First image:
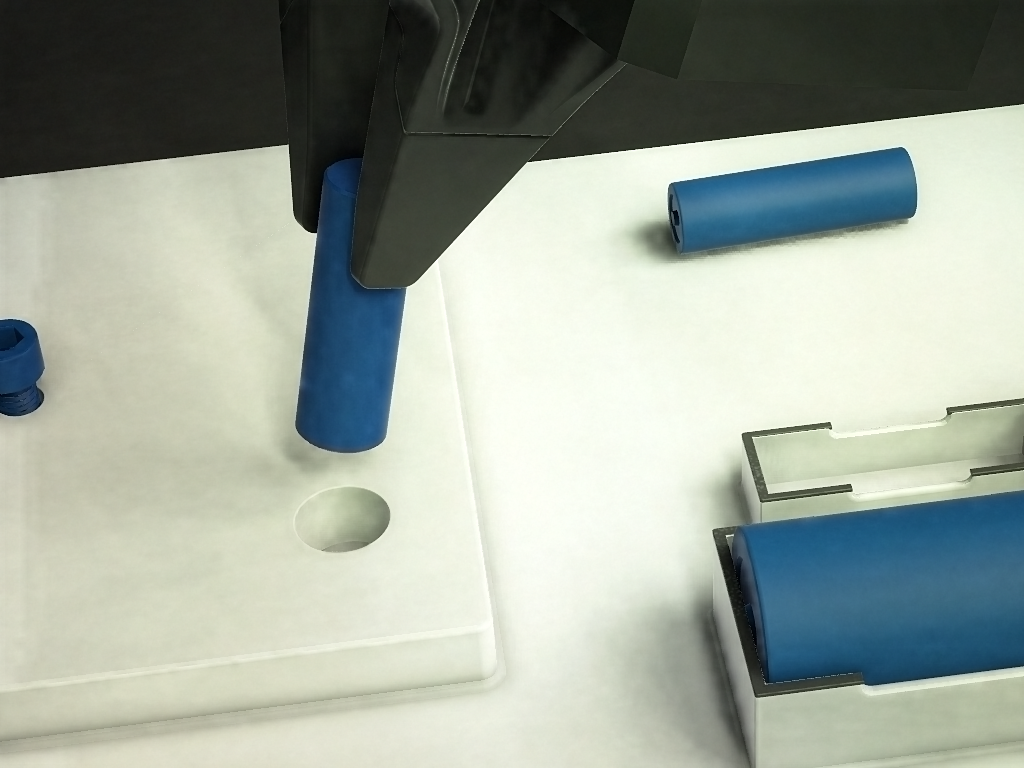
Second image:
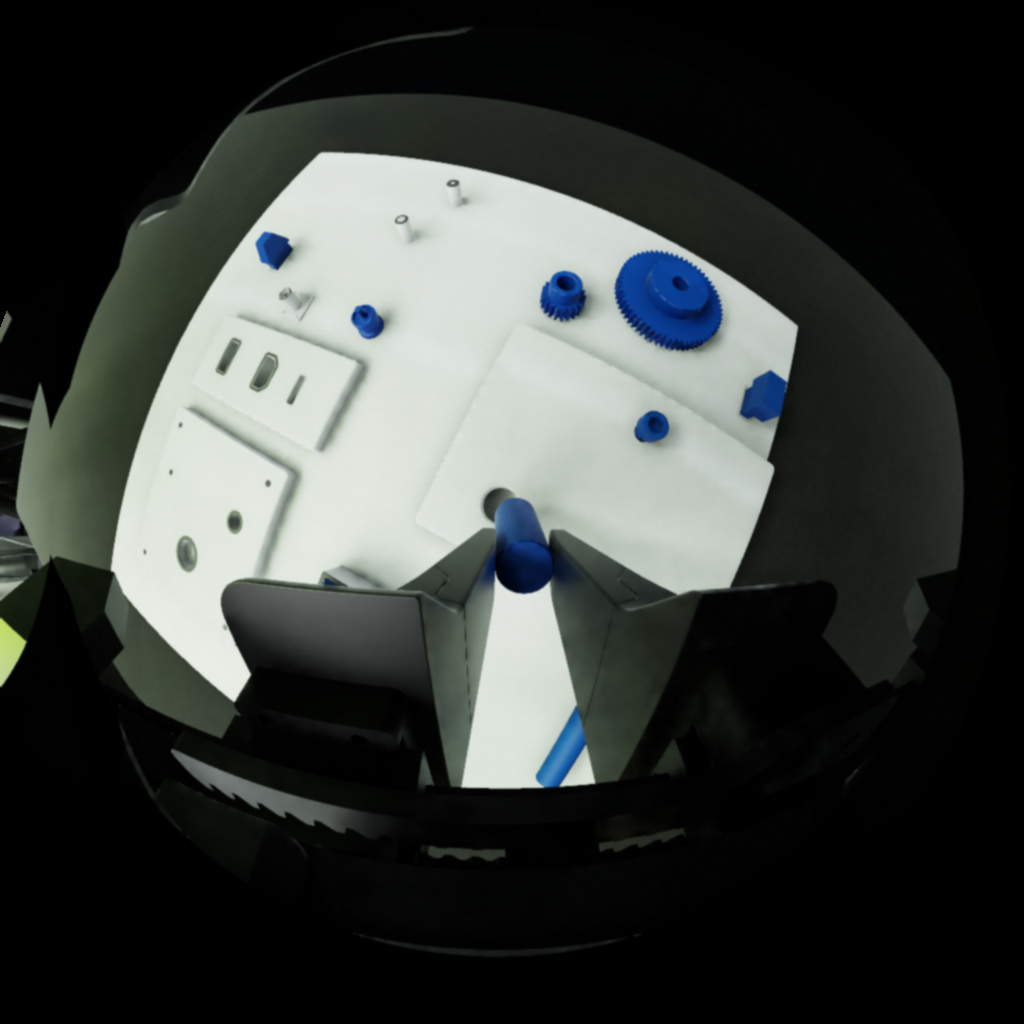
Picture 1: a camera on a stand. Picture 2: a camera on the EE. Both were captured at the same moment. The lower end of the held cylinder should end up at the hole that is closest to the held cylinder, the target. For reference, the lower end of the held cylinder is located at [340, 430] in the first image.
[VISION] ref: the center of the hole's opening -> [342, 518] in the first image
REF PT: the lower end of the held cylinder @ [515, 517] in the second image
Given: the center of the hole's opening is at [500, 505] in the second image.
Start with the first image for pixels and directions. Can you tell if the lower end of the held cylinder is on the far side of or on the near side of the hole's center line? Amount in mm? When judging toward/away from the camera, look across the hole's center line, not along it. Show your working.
Leading end at [340, 430], hole at [342, 518]
Gap along the axis ≈ 13.7 mm
Pushed straight in, it lands at [348, 487]
Its miss has a component of 29.4 px to the far side
Scale that way ≈ 3.8 px/mm
Offset = 29.4 / 3.8 = 7.7 mm
=> far side, 7.7 mm
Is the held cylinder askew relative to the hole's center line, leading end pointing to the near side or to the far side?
near side
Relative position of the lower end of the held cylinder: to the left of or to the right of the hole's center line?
right
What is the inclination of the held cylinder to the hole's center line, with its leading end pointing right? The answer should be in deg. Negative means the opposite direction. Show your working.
Leading end at [340, 430]
20 mm back along its center line: [353, 331]
If it were straight, that would be at [328, 342]
The difference has a component of 26.4 px right
At about 5.87 px/mm, that's 26.4 / 5.87 = 4.5 mm
Its tail end leans asin(4.5 / 20) = 13° that way, so its leading end points left
=> -13
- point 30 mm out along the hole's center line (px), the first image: [323, 388]
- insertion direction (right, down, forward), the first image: [0.06, 0.76, 0.64]
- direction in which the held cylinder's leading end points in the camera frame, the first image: [-0.14, 0.86, 0.49]
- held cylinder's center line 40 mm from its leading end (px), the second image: [522, 555]
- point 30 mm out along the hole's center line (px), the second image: [497, 503]
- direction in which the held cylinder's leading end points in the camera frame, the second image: [-0.05, -0.27, 0.96]
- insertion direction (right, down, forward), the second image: [0.00, 0.00, 1.00]
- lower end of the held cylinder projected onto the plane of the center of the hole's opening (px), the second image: [514, 516]
